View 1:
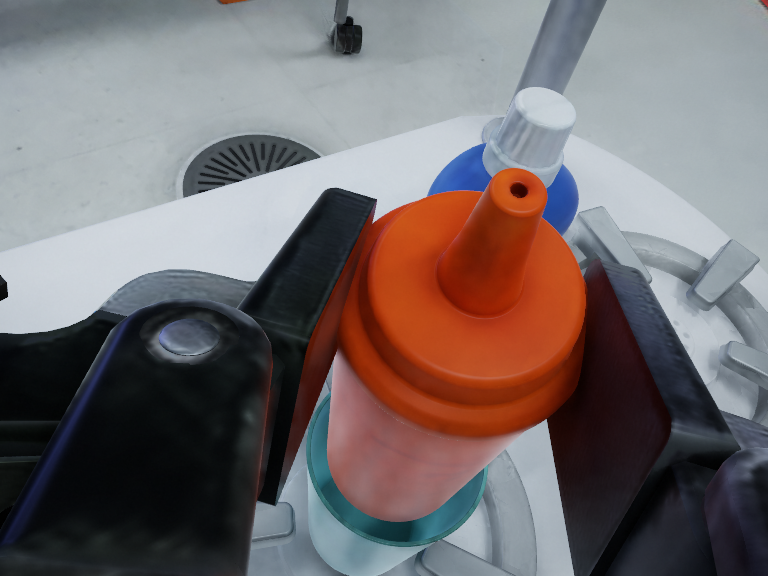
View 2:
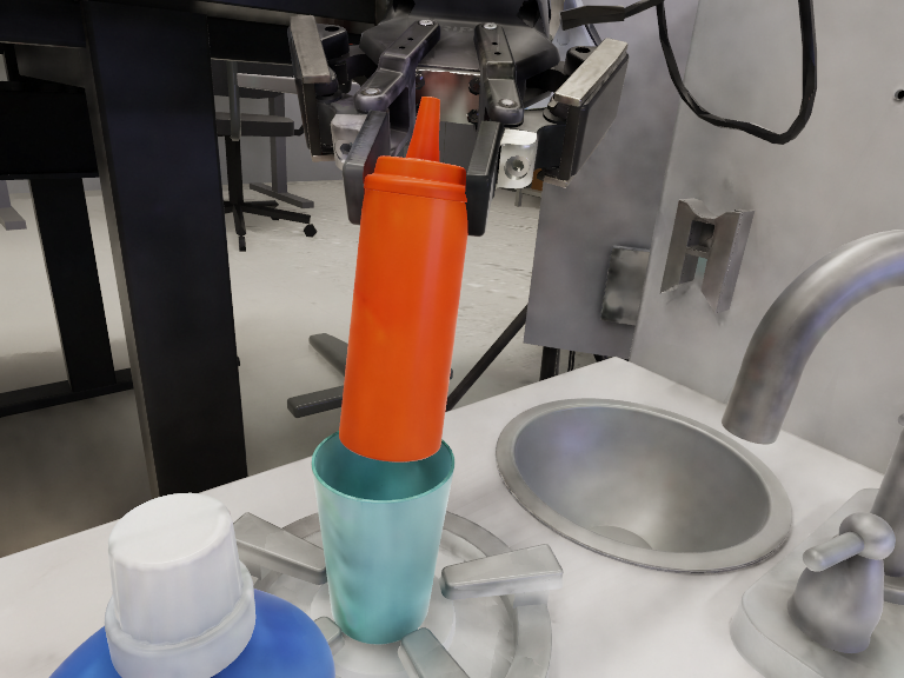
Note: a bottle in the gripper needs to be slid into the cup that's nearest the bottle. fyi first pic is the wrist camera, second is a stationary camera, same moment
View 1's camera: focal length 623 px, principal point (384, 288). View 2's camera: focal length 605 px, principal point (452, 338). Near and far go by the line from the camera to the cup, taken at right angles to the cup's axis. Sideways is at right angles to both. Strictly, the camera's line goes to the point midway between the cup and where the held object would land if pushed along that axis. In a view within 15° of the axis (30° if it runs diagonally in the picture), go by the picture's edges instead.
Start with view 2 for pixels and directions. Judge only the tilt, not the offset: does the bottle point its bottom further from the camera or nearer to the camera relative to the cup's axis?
Nearer
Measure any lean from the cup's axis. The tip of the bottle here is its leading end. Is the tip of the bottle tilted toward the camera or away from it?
toward
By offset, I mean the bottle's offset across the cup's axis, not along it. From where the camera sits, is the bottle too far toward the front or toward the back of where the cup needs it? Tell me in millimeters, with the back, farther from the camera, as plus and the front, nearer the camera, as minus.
+2.3 mm
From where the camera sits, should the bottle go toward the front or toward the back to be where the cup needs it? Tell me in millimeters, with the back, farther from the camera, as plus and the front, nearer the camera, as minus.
-2.3 mm
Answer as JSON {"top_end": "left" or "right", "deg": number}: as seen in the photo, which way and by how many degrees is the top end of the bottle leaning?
{"top_end": "right", "deg": 4}
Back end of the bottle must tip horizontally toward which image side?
Left
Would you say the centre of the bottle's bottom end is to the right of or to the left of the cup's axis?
Right
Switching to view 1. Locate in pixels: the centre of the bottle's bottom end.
(395, 449)
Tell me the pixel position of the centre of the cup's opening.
(399, 449)
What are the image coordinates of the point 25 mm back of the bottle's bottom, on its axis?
(408, 423)
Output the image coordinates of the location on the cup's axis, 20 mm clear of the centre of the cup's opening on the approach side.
(415, 418)
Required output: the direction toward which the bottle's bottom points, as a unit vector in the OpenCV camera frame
[-0.09, 0.45, 0.89]
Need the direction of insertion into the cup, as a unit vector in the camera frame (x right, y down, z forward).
[-0.17, 0.58, 0.80]
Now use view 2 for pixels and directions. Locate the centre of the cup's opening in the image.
(384, 458)
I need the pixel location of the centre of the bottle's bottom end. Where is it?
(390, 440)
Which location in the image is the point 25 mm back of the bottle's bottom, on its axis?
(398, 371)
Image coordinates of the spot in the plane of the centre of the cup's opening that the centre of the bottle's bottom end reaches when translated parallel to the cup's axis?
(389, 454)
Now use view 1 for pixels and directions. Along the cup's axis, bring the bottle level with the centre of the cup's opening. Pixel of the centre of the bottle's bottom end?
(392, 457)
